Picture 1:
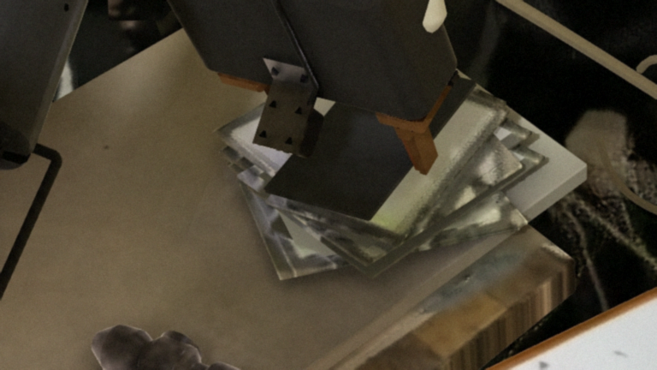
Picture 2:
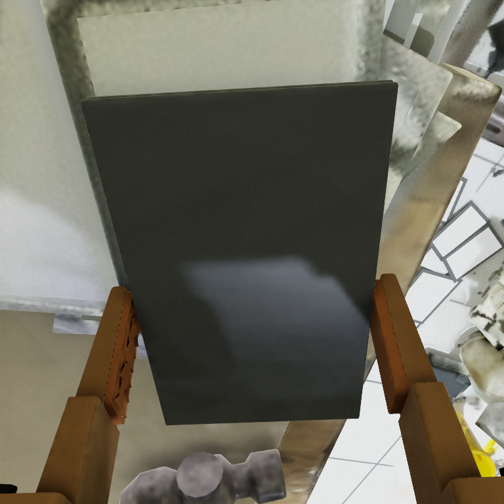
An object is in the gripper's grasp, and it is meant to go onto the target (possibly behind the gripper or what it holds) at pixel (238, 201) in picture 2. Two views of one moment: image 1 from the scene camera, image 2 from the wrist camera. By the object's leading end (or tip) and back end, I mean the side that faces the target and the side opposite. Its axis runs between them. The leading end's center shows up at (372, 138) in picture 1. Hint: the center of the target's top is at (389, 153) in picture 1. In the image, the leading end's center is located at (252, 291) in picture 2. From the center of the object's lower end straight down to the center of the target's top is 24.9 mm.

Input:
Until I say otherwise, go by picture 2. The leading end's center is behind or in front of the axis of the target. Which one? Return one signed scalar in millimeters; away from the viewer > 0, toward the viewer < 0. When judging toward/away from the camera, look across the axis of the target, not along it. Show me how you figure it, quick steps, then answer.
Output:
Picture 2: leading end at (252, 291), target at (238, 201)
Picture 1: leading end at (372, 138), target at (389, 153)
Let g be the gap along the axis, d the offset away from picture 2's camera, and s the offset to the right in picture 2
s ≈ -1.6 mm
In picture 2 it looks 25.5 mm out along the axis: 0.48 g + 0.87 d + 0.01 s = 25.5
In picture 1 it looks 9.1 mm out along the axis: 0.72 g - 0.61 d - 0.32 s = 9.1
Solving: g = 25.1 mm, d = 15.5 mm
Final answer: 15.5

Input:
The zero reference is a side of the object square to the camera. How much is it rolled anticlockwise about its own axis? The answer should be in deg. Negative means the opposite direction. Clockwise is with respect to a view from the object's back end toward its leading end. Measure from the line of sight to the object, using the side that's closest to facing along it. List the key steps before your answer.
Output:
Across its leading end, its midline runs from (134, 296) to (372, 286)
Square to the camera, that would run from (133, 291) to (371, 290)
So it's rolled about 3° anticlockwise
Final answer: 3

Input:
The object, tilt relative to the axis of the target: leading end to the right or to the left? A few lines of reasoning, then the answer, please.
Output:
Leading end at (252, 291)
10 mm back along its center line: (252, 315)
If it were straight, that would be at (257, 314)
The difference has a component of 5.1 px to the left
At about 3.78 px/mm, that's 5.1 / 3.78 = 1.3 mm
Its back end leans asin(1.3 / 10) = 7° that way, so its leading end points to the right
Final answer: right

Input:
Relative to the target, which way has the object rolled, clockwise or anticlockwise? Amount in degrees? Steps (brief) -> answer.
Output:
Across its leading end, its midline runs from (134, 296) to (372, 286)
Matched to the target, that would run from (134, 296) to (372, 285)
So it's rolled about 0°
Final answer: 0 deg

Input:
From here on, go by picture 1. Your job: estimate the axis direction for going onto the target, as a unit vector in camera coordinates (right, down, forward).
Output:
[0.09, 0.71, 0.70]

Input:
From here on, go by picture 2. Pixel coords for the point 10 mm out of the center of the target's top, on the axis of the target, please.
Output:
(242, 217)

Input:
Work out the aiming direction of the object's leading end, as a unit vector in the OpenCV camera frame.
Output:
[0.00, -0.59, 0.81]

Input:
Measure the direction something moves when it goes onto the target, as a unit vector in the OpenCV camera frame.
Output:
[-0.13, -0.56, 0.82]

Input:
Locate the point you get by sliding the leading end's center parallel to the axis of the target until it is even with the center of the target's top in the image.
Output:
(242, 243)

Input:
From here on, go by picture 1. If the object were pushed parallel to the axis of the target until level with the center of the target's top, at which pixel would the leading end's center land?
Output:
(375, 171)

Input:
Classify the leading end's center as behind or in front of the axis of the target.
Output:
in front

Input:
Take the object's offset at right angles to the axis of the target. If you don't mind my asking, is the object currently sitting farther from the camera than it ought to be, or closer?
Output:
closer

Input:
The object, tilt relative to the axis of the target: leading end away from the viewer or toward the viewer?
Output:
toward

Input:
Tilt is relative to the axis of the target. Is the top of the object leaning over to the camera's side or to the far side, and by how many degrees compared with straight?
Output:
To the far side, 3 degrees.
